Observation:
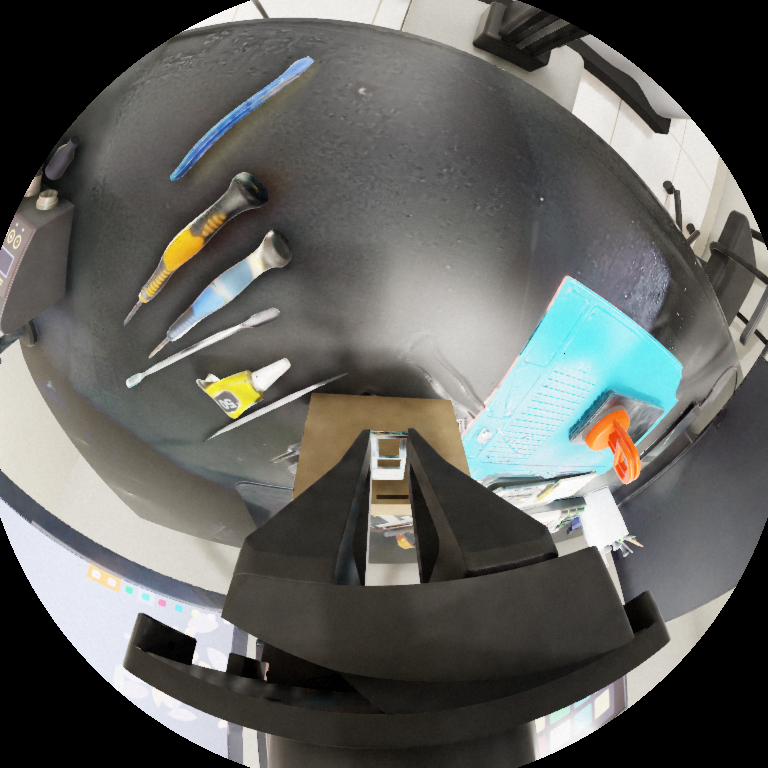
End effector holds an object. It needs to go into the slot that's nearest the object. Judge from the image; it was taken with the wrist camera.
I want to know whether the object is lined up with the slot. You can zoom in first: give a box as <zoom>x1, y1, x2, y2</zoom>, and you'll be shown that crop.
<zoom>330, 400, 450, 520</zoom>
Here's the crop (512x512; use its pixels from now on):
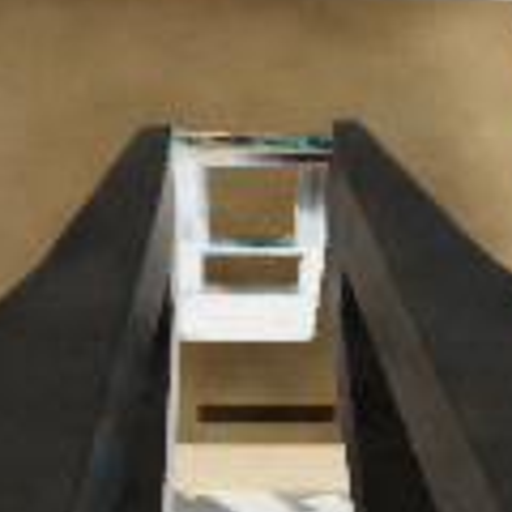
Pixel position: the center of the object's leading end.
(244, 337)
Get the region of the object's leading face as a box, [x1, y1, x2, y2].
[178, 331, 310, 342]
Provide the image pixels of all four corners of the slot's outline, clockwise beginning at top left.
(197, 404), (335, 405), (337, 423), (198, 422)
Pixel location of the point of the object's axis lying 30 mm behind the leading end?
(255, 187)
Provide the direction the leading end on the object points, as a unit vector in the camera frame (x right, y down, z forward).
[-0.03, 0.76, 0.65]
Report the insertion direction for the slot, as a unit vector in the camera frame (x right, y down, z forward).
[-0.10, 0.74, 0.66]
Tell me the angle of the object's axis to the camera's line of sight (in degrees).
30°
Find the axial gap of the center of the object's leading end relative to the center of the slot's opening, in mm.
11.8 mm
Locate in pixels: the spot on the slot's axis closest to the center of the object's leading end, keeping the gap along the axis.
(280, 372)
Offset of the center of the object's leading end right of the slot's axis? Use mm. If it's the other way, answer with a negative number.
-5.3
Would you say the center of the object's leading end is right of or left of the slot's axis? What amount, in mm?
left, 5.3 mm
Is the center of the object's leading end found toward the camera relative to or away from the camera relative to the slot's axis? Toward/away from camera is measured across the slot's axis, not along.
away
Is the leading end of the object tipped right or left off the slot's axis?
right
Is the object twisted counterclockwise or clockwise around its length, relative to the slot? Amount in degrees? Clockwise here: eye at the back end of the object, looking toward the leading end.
clockwise, 2°
